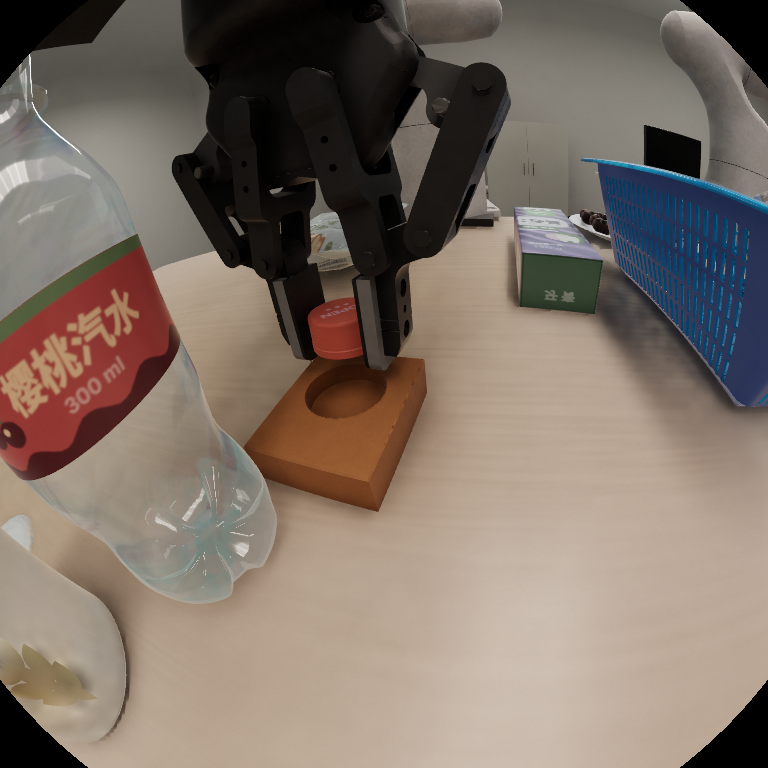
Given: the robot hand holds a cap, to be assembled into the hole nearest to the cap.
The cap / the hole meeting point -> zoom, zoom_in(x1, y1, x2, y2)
zoom_in(240, 250, 420, 430)
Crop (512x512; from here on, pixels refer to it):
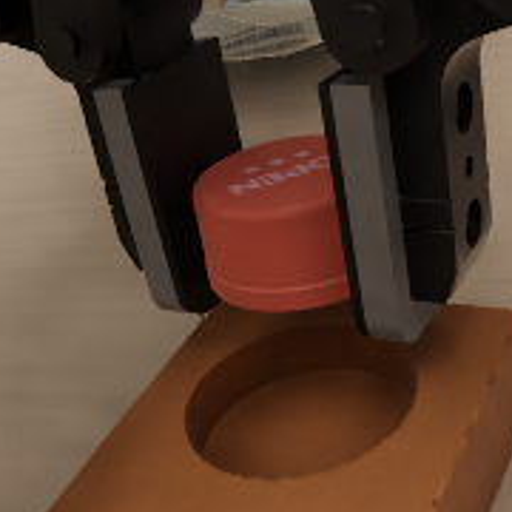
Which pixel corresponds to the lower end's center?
x=305, y=260
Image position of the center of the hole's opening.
x=299, y=394
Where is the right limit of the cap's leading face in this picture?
x=401, y=241
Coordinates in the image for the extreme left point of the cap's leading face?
x=209, y=281
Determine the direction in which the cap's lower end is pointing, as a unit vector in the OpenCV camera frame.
[0.11, 0.81, 0.57]
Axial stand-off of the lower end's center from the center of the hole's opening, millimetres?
14.5 mm
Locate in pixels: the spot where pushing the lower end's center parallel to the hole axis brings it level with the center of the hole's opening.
x=324, y=339
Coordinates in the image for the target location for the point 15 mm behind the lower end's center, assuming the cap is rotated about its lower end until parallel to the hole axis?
x=284, y=170
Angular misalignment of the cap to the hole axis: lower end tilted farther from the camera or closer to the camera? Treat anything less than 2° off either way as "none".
closer
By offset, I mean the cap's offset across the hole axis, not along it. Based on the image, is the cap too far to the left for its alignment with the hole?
No
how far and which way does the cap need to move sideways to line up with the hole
5.8 mm left
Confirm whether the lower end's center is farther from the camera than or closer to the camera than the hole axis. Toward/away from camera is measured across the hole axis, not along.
farther
